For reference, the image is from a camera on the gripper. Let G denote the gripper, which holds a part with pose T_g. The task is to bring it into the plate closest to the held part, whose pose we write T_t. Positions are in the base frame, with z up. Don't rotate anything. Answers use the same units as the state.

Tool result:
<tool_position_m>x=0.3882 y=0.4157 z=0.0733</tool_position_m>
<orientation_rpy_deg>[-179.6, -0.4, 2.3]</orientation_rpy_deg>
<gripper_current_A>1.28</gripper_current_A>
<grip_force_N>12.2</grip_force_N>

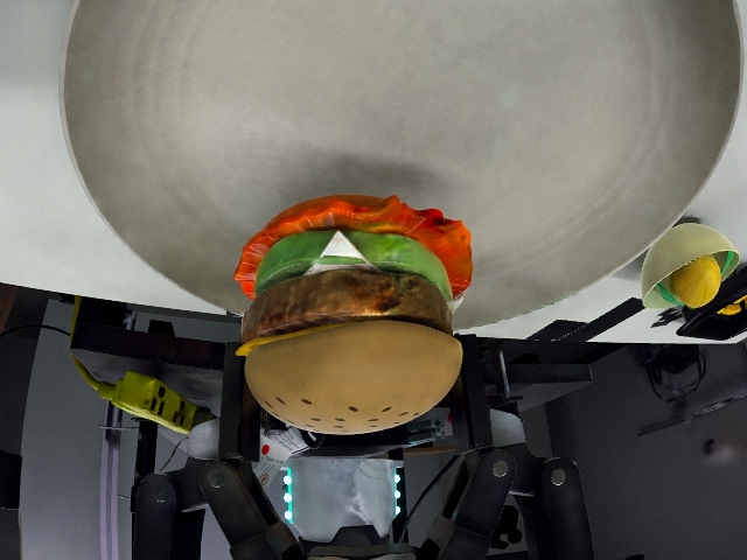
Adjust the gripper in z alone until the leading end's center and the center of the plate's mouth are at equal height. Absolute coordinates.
x=0.3882 y=0.4157 z=0.0661

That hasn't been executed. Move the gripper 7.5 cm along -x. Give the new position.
x=0.3132 y=0.4157 z=0.0733
